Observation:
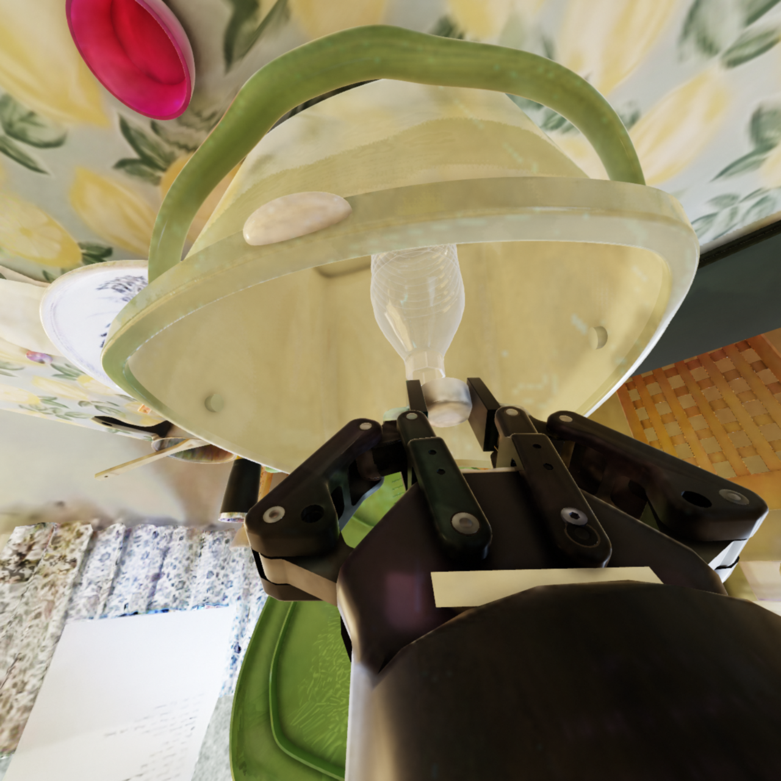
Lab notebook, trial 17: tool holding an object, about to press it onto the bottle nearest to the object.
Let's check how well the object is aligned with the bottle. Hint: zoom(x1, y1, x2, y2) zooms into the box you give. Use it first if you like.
zoom(400, 310, 520, 430)
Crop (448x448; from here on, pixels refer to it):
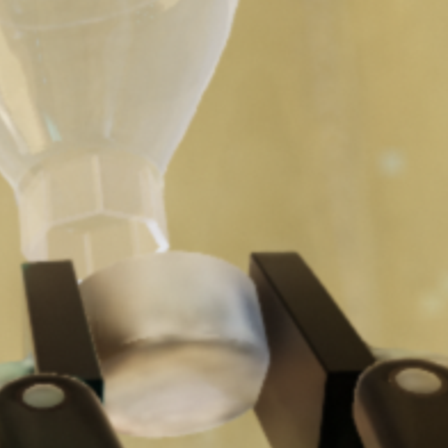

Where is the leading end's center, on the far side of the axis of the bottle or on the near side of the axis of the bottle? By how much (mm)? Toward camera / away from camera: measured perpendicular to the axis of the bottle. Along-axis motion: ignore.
Near side, 9 mm

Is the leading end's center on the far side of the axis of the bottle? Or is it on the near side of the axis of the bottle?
Near side

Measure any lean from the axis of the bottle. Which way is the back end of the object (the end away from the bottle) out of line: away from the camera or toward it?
Toward it

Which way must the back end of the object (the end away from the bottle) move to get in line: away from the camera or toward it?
Away from the camera

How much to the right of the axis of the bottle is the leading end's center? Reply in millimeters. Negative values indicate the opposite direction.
8

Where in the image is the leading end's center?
x=158, y=307

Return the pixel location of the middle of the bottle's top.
x=95, y=249

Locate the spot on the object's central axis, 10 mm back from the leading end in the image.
x=167, y=366

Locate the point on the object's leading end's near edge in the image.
x=153, y=247

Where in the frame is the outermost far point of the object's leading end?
x=162, y=359

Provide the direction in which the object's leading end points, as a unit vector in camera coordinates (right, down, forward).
[-0.03, -0.81, 0.58]

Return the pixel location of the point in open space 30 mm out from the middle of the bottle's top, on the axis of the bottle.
x=112, y=424

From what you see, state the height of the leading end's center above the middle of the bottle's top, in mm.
17 mm

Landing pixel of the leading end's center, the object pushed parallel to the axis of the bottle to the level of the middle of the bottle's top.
x=146, y=210

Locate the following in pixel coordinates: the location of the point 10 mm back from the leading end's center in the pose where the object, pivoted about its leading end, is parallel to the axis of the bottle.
x=165, y=369
